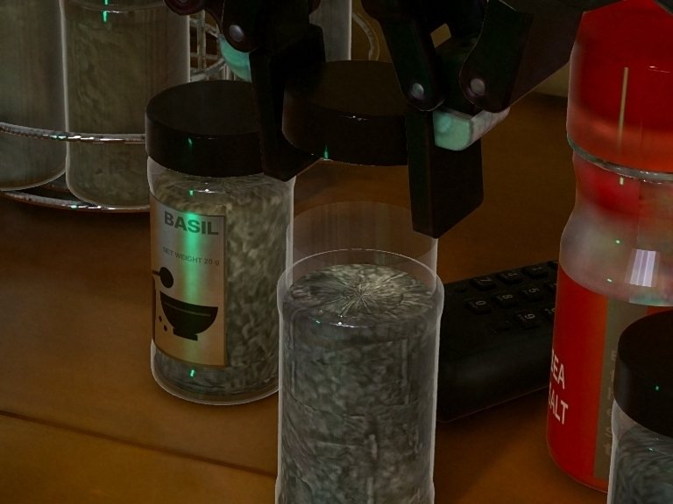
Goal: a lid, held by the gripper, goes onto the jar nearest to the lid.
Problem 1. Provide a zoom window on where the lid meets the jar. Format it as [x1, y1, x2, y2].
[190, 0, 580, 390]
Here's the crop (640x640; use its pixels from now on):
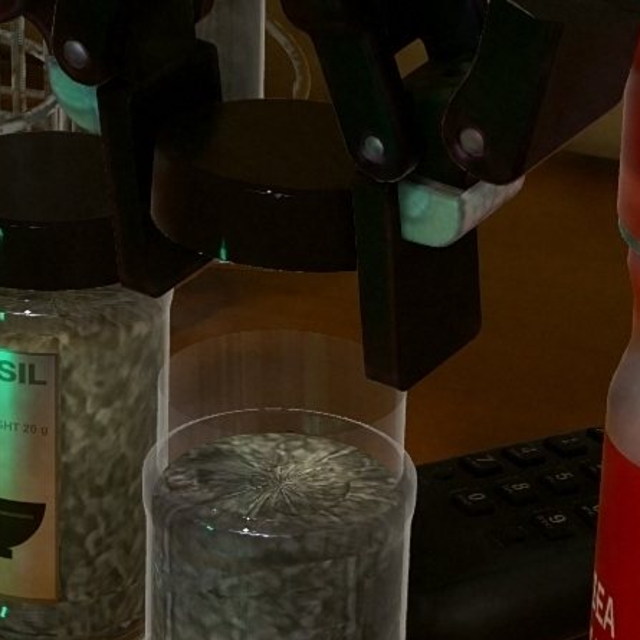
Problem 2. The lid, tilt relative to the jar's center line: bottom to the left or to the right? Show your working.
Bottom at (294, 221)
10 mm back along its center line: (299, 160)
If it were straight, that would be at (296, 161)
The difference has a component of 2.9 px to the right
At about 6.5 px/mm, that's 2.9 / 6.5 = 0.4 mm
Its rear end leans asin(0.4 / 10) = 2° that way, so its bottom points to the left
Answer: left
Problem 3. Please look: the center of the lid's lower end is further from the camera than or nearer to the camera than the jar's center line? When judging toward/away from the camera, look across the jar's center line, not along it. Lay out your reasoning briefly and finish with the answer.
Bottom at (294, 221), jar at (280, 463)
Gap along the axis ≈ 44.0 mm
Pushed straight on, it lands at (287, 472)
Its miss has a component of 8.9 px nearer to the camera
Scale that way ≈ 2.83 px/mm
Offset = 8.9 / 2.83 = 3.1 mm
Answer: nearer
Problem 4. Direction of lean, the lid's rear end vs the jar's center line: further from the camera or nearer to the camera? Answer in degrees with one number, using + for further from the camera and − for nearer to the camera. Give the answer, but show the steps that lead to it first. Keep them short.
If it were straight, the lid would be seen about 67° from end-on
It's seen about 70° from end-on
Its rear end leans 70 - 67 = 3° further from the camera, so its bottom points nearer to the camera
Answer: 3
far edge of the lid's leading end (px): (295, 173)
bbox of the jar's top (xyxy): [144, 404, 416, 527]
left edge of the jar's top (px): (143, 459)
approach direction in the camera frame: [-0.02, 0.90, 0.44]
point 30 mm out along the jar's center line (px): (284, 294)
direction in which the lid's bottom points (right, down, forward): [-0.07, 0.92, 0.39]
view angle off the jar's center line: 63 degrees
